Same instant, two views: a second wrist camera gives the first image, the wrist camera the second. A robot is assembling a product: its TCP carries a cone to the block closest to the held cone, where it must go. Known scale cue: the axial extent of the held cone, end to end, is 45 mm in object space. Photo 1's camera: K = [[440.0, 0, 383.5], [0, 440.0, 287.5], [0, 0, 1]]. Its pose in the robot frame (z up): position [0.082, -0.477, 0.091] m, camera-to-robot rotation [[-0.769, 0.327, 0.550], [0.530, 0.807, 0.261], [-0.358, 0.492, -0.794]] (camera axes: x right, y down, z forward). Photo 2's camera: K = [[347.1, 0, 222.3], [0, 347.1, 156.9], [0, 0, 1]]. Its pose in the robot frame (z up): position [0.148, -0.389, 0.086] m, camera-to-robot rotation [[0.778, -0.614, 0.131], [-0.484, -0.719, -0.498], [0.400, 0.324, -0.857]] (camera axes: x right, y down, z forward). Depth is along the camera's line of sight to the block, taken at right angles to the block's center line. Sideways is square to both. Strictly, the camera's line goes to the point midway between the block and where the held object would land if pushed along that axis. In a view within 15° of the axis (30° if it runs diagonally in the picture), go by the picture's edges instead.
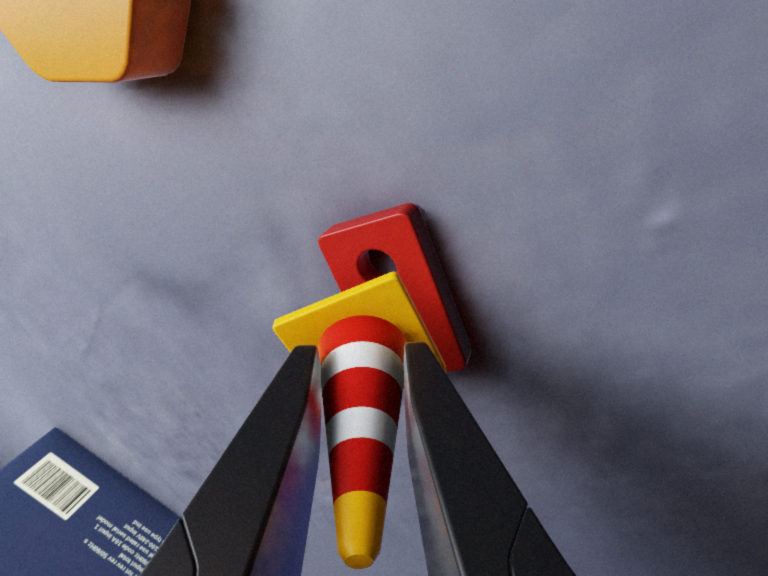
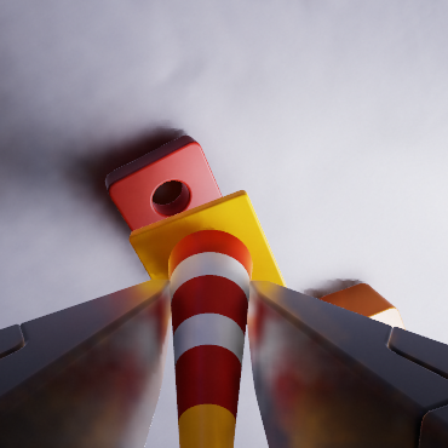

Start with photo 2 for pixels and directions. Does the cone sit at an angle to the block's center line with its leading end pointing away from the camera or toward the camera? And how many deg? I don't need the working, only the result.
Away, 12°

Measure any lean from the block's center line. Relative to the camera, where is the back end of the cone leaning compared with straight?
Toward the camera

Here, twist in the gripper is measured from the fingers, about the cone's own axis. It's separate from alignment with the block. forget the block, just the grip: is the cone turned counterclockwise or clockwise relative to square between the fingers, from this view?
counterclockwise

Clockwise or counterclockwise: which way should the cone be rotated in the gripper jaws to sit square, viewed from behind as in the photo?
Clockwise

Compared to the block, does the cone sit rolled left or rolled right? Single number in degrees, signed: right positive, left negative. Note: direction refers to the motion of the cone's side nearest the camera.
0

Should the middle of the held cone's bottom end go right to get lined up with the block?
No

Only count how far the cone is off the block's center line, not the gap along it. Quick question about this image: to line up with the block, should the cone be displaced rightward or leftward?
It should be displaced leftward.
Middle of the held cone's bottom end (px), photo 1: (363, 343)
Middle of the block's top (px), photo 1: (391, 304)
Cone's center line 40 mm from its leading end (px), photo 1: (359, 529)
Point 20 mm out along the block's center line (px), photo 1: (358, 355)
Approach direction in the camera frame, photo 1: [0.36, -0.49, 0.79]
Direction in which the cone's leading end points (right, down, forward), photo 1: [-0.03, -0.54, 0.84]
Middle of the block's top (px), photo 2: (186, 226)
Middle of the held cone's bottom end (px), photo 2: (210, 259)
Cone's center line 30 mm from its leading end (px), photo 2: (208, 378)
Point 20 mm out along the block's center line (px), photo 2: (214, 271)
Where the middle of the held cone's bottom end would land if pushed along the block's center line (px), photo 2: (188, 225)
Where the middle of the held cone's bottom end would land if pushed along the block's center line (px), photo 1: (389, 304)

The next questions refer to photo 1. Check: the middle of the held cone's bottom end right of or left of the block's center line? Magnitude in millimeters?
Left, 0.5 mm
